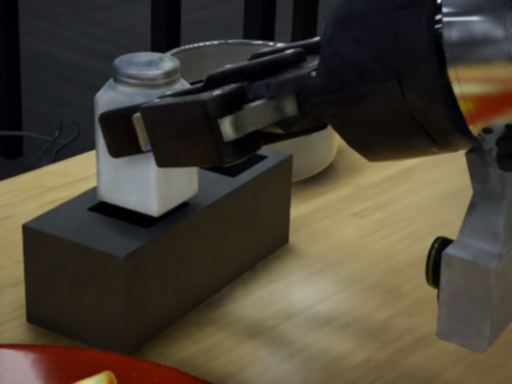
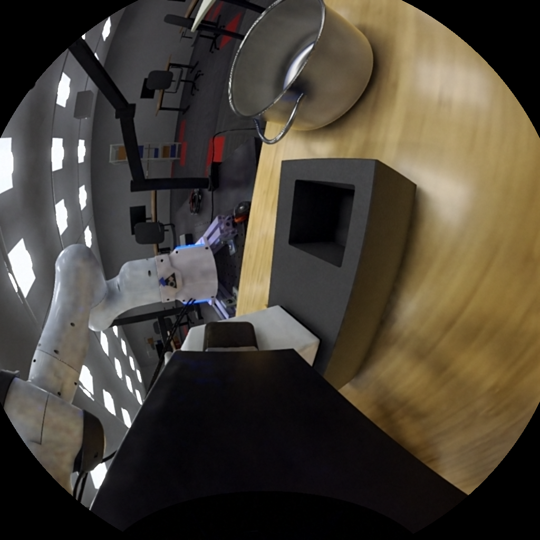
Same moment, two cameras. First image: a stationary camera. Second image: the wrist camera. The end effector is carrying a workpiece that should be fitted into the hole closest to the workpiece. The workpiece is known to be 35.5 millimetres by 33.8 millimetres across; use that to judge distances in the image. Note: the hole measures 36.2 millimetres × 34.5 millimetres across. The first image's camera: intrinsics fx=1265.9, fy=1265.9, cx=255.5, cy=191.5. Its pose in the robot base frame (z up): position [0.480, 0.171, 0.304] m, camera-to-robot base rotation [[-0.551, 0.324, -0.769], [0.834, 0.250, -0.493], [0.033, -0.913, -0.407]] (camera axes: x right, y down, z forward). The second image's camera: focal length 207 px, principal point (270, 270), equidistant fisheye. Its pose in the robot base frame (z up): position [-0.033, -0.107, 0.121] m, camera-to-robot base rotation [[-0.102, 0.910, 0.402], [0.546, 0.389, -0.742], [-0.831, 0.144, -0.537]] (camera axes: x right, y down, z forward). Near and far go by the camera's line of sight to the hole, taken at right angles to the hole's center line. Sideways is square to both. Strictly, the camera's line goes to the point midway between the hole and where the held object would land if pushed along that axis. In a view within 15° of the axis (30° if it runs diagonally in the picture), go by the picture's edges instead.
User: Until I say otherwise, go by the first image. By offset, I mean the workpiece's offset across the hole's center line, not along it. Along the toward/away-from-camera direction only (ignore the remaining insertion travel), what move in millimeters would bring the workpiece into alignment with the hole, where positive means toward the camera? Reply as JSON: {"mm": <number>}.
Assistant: {"mm": 1.4}
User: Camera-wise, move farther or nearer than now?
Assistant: Nearer
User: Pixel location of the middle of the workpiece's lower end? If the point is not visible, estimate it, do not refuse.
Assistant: (147, 196)
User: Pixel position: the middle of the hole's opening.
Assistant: (138, 206)
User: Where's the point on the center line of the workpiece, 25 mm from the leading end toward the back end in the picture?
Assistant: (147, 147)
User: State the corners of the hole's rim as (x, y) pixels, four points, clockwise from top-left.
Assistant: (85, 209), (129, 185), (190, 203), (147, 229)
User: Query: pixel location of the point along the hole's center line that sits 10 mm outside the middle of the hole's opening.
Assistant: (138, 187)
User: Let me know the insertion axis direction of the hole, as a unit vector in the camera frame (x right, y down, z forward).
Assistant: [-0.03, 0.91, 0.41]
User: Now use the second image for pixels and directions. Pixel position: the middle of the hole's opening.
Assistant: (294, 343)
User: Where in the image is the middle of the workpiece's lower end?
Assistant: (292, 344)
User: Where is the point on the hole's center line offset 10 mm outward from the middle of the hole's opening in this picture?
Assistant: (281, 349)
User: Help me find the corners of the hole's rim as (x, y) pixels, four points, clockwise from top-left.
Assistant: (280, 304), (322, 338), (308, 380), (274, 346)
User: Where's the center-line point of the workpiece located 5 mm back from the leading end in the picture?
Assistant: (285, 347)
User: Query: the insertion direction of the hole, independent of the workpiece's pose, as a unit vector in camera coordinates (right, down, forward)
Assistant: [0.83, -0.14, 0.54]
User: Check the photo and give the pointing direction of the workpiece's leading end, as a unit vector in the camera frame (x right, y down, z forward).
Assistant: [0.84, -0.14, 0.53]
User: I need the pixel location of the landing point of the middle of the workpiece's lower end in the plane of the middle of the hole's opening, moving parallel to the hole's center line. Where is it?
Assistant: (298, 341)
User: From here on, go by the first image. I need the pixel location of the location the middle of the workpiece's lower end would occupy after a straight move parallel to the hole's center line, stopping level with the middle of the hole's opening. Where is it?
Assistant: (147, 205)
